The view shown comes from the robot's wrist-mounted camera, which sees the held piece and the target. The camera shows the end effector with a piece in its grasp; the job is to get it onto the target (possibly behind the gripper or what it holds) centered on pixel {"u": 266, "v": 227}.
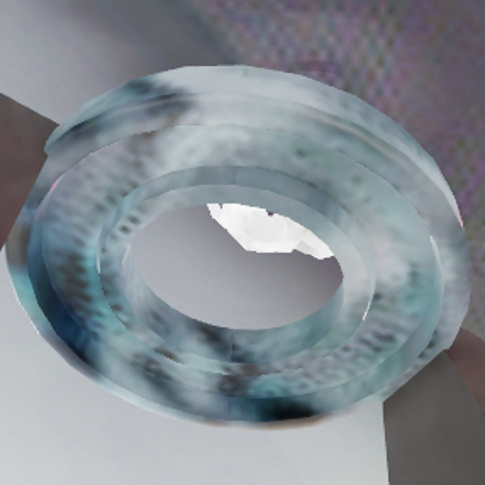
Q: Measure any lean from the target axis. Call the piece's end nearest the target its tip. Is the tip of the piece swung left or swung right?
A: It's swung left.

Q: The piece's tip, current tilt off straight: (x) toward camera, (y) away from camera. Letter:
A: y

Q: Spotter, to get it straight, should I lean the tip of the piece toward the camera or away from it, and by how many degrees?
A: Toward the camera, 5°

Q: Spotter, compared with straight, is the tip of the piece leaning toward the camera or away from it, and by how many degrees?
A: Away from the camera, 5°

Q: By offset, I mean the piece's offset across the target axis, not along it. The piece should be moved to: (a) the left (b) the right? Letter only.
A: b
